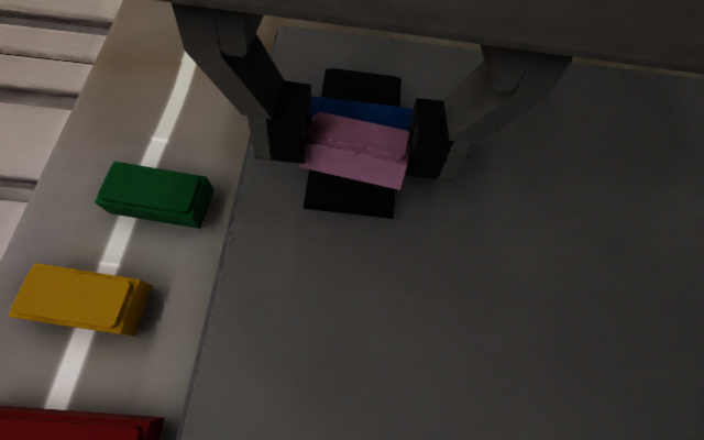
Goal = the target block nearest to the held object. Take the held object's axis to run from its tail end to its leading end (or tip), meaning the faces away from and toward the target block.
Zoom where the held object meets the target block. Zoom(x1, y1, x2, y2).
zoom(190, 30, 450, 290)
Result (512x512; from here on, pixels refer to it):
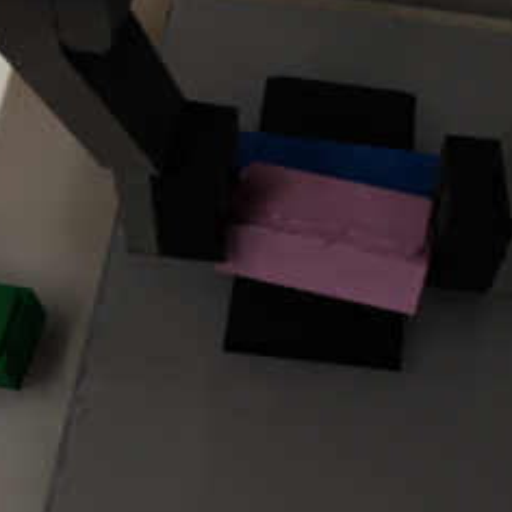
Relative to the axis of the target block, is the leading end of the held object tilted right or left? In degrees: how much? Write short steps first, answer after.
Leading end at [324, 261]
10 mm back along its center line: [331, 210]
If it were straight, that would be at [329, 227]
The difference has a component of 0.0 px left
At about 6.59 px/mm, that's 0.0 / 6.59 = 0.0 mm
Its tail end leans asin(0.0 / 10) = 0° that way
So: 0°
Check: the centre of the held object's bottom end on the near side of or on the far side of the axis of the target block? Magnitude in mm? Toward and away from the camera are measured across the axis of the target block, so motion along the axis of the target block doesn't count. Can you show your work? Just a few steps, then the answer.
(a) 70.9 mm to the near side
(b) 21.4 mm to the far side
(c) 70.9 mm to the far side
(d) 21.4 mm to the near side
Leading end at [324, 261], target block at [334, 171]
Gap along the axis ≈ 4.0 mm
Pushed straight on, it lands at [322, 274]
Its miss has a component of 103.1 px to the near side
Scale that way ≈ 4.81 px/mm
Offset = 103.1 / 4.81 = 21.4 mm
So: d
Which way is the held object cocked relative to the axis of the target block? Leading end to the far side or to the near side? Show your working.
Leading end at [324, 261]
10 mm back along its center line: [331, 210]
If it were straight, that would be at [329, 227]
The difference has a component of 19.1 px to the far side
At about 5.52 px/mm, that's 19.1 / 5.52 = 3.5 mm
Its tail end leans asin(3.5 / 10) = 20° that way, so its leading end points to the near side
So: Near side
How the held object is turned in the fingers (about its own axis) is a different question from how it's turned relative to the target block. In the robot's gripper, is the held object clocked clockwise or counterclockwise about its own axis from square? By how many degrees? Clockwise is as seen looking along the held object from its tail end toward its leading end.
10° clockwise
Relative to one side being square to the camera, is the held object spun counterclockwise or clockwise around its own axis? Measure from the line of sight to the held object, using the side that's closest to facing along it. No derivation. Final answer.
Clockwise
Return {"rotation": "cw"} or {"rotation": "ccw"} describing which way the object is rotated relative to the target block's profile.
{"rotation": "cw"}
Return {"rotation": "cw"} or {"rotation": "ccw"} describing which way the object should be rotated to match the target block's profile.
{"rotation": "ccw"}
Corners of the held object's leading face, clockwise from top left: [244, 214], [426, 254], [414, 315], [215, 269]
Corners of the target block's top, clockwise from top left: [212, 125], [461, 156], [459, 219], [200, 188]
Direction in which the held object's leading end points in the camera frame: [-0.11, 0.67, 0.73]
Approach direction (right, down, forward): [-0.07, 0.38, 0.92]
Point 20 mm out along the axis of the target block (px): [345, 88]
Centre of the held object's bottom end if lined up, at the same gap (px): [336, 157]
